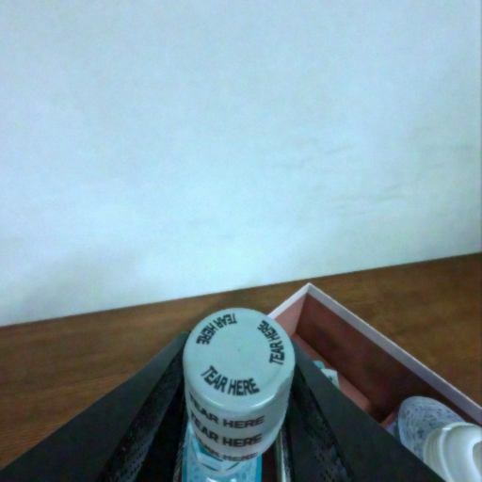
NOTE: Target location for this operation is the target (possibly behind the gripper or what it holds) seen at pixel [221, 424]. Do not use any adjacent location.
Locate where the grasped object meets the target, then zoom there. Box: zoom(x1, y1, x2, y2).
zoom(150, 282, 350, 482)
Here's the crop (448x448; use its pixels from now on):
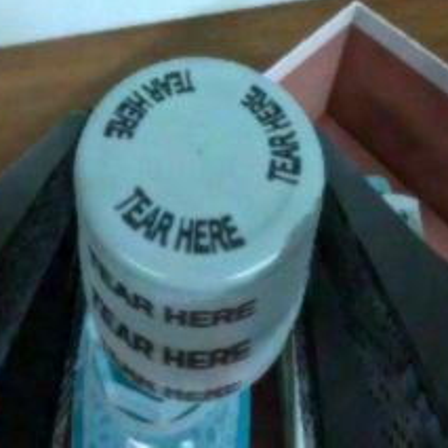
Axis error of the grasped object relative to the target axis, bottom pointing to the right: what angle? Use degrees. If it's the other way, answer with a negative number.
-1
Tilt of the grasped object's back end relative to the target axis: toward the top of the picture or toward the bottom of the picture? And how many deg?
7° up
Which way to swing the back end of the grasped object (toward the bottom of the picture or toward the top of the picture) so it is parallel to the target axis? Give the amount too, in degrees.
7° down
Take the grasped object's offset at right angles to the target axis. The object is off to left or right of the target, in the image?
Right
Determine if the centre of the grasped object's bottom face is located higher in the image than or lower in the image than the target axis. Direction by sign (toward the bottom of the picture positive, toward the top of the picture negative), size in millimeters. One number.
+0.2
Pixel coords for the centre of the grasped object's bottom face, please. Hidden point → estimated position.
[193, 275]
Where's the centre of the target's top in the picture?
[159, 318]
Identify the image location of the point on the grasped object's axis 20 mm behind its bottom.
[197, 204]
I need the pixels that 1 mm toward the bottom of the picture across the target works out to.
6.6
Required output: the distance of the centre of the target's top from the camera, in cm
12.8 cm
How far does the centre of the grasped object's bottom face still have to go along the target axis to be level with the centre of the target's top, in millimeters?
Hard to tell from nearly end-on: about 18 to 32 mm. A side view would help.
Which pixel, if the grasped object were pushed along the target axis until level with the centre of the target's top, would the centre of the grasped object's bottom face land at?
[192, 319]
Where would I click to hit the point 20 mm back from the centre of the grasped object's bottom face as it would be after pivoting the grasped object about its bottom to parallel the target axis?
[195, 223]
